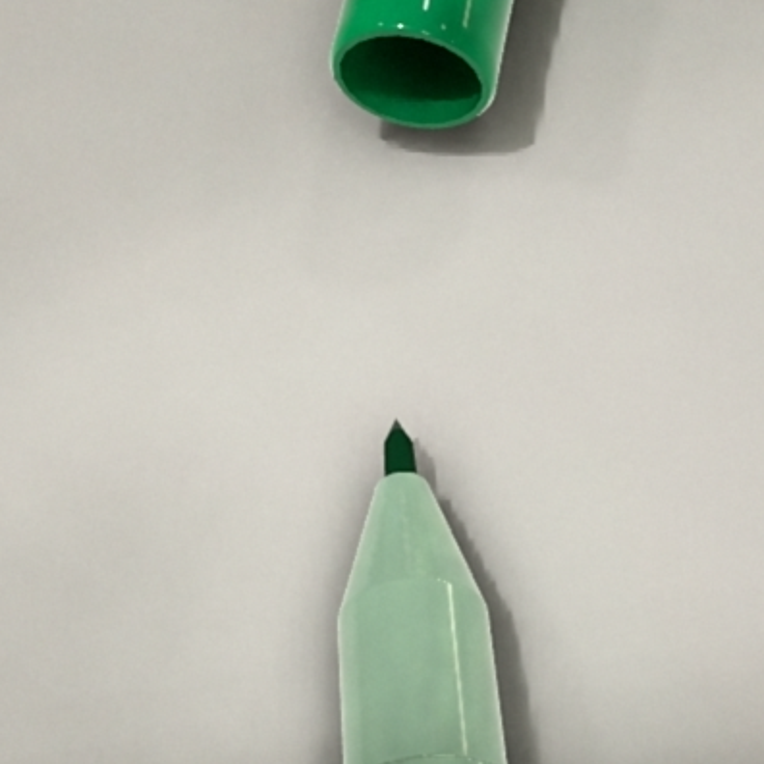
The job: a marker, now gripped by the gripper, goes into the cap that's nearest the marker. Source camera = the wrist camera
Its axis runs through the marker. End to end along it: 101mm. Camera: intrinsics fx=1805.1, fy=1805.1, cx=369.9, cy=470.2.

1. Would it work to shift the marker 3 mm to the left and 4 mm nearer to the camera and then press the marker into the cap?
Not yet. Tilt the marker's back end 13° to the left and 15° further from the camera, pivoting on its leading end. Then make that move, and push it straight in.
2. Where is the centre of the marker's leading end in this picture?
(396, 418)
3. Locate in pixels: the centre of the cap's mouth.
(410, 81)
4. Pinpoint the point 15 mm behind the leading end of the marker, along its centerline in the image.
(414, 634)
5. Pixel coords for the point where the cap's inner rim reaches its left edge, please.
(339, 65)
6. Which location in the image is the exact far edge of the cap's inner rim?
(402, 121)
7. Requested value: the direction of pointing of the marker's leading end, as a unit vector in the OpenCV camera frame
[-0.06, -0.81, 0.59]
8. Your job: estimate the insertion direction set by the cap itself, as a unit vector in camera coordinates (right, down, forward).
[0.19, -0.90, 0.38]
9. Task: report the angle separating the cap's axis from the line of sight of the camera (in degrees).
55
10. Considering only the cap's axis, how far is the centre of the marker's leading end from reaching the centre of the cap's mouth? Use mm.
21 mm
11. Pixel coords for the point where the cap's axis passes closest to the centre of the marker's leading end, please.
(343, 379)
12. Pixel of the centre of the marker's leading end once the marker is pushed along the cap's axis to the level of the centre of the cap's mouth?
(457, 126)
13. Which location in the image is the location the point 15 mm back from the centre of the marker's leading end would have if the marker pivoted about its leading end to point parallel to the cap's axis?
(346, 655)
